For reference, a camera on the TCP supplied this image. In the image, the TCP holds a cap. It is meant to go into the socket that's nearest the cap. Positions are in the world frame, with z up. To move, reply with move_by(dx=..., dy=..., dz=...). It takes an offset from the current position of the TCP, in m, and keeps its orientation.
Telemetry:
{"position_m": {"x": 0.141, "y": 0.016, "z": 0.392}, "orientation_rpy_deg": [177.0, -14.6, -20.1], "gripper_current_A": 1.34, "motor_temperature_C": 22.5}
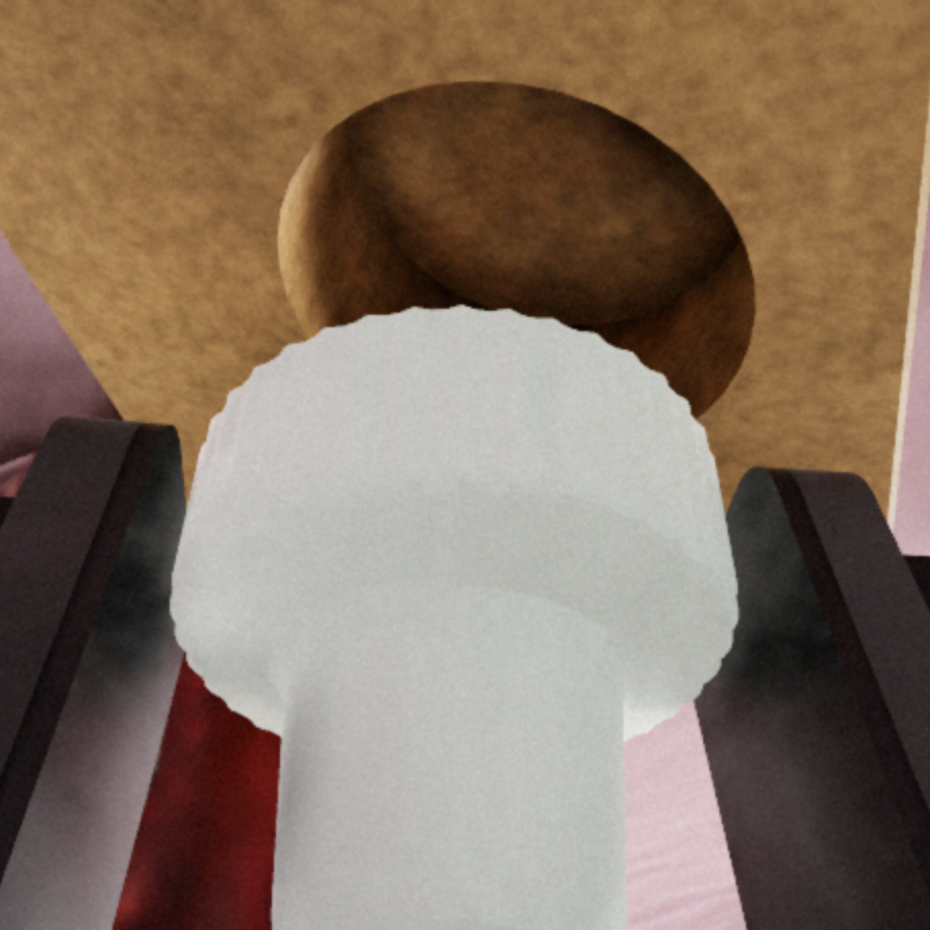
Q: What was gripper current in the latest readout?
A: 1.34 A

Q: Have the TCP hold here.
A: move_by(dx=0.000, dy=0.000, dz=0.000)
